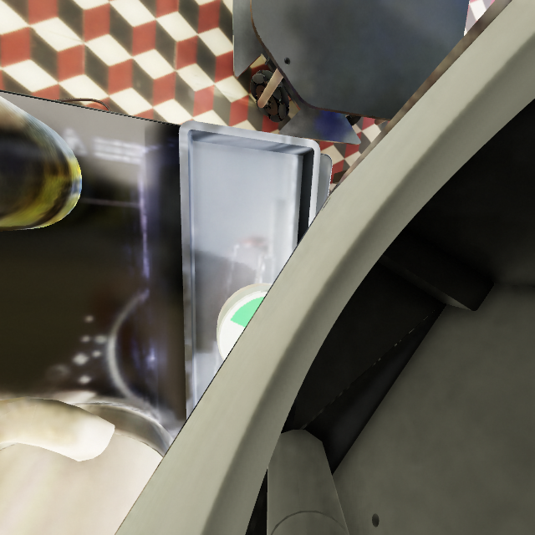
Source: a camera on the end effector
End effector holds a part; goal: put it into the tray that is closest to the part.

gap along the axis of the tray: 17.3 mm
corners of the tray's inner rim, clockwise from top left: (187, 129), (314, 148), (292, 429), (194, 453)

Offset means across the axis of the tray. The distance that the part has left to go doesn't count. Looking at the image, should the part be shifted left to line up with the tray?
Yes

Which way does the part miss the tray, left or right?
right

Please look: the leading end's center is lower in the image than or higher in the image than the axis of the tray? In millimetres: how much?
3.3 mm lower

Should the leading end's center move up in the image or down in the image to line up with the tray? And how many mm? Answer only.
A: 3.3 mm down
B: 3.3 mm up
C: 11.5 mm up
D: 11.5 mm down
B
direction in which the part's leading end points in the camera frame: [-0.28, -0.22, 0.94]
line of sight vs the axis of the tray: 25.7°
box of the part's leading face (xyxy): [217, 283, 297, 360]
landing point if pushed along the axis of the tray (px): (253, 313)

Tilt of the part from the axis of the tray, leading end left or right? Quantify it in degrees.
1.3° right
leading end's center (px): (259, 322)
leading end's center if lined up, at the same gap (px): (256, 318)

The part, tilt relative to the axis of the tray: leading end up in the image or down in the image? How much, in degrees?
0.8° up
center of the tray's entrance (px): (250, 309)
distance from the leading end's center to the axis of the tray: 4.1 mm
